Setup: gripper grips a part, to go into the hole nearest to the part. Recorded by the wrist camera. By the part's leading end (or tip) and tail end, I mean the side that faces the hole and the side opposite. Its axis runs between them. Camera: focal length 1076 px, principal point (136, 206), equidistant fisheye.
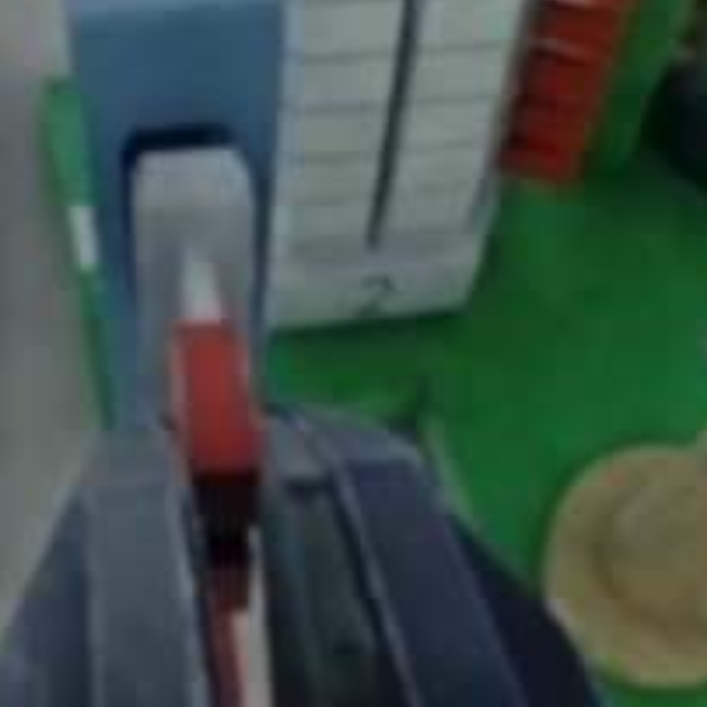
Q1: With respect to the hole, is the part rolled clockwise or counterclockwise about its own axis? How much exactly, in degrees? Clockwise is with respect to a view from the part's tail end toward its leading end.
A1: 1° clockwise
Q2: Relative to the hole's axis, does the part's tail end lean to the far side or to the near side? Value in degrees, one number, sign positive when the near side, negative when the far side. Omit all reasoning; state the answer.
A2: 14
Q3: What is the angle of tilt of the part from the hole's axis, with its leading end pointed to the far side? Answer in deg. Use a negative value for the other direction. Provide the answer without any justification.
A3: 14
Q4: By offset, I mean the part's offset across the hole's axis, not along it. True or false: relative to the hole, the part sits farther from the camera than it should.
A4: False
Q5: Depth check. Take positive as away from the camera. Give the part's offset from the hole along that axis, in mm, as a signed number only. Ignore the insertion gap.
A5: -1.5
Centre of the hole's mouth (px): (183, 340)
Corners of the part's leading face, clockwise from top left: (129, 147), (244, 140), (230, 590), (153, 596)
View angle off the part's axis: 47°
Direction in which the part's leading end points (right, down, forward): [-0.05, -0.58, 0.81]
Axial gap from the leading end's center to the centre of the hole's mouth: 12.6 mm
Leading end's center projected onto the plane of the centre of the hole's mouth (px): (179, 335)
